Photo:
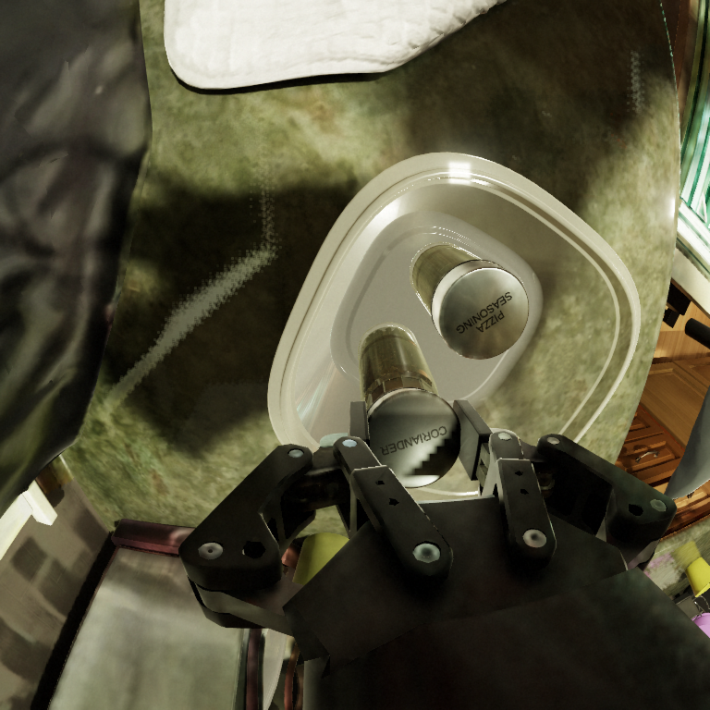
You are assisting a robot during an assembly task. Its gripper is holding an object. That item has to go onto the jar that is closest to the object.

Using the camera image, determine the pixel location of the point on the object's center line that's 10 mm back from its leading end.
[411, 438]

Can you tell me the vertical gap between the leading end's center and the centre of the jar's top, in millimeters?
13.4 mm

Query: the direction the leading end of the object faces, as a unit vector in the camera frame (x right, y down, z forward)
[-0.02, 0.06, 1.00]

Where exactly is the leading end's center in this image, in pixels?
[408, 435]

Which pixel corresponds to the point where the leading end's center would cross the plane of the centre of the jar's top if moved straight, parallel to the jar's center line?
[404, 418]

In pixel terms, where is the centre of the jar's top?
[404, 418]

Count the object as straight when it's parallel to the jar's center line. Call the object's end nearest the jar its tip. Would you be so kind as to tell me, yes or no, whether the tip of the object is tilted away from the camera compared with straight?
Yes

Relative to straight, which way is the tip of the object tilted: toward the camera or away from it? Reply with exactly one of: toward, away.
away

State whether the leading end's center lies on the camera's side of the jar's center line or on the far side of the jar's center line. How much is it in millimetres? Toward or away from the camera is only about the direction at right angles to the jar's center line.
Far side, 0.1 mm

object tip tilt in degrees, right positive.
-7

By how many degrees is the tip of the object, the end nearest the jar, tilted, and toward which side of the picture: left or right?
7° to the left
